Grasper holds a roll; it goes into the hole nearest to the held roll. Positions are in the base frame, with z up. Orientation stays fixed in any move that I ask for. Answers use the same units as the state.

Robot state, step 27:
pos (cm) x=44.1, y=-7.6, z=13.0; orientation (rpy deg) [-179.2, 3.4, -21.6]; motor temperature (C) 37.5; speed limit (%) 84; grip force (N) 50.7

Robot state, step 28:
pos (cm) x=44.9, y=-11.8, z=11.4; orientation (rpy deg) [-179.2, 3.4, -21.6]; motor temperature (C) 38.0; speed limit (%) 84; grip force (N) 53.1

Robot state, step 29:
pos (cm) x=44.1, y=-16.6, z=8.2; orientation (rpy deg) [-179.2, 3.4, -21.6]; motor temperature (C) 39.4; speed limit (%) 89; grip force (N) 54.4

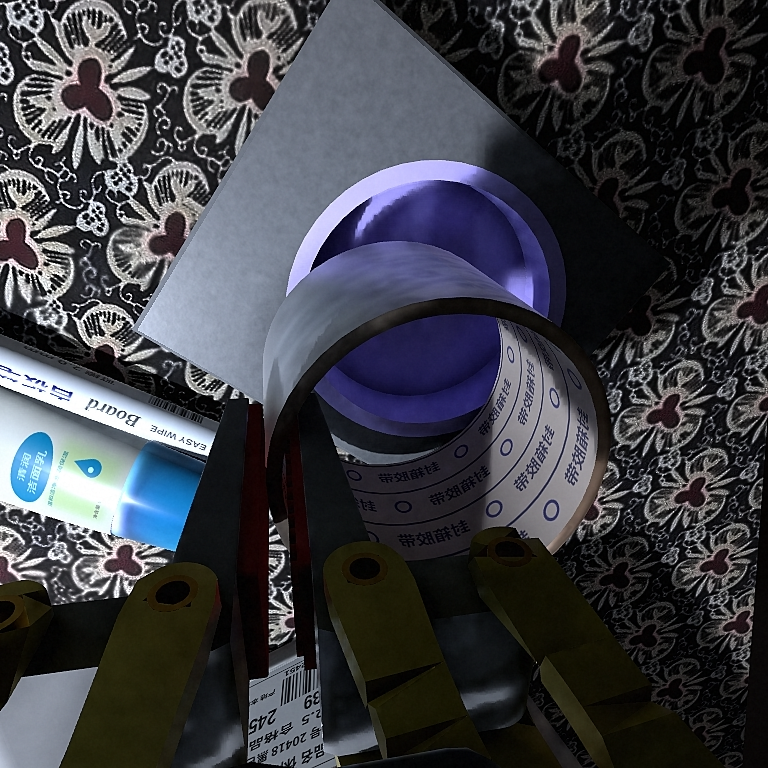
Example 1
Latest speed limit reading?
89%

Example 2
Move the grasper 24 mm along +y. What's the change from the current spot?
x=0.0, y=2.4, z=0.0

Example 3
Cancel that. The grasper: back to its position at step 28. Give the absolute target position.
x=44.9, y=-11.8, z=11.4
